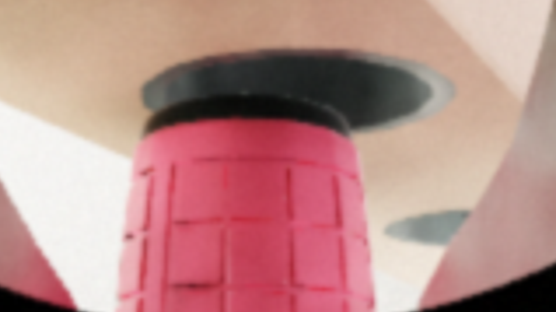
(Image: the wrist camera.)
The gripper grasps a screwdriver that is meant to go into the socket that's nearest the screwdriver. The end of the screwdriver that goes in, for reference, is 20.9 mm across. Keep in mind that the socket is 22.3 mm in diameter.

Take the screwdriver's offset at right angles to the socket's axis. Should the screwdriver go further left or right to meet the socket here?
right
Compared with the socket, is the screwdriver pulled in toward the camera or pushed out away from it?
Pushed out
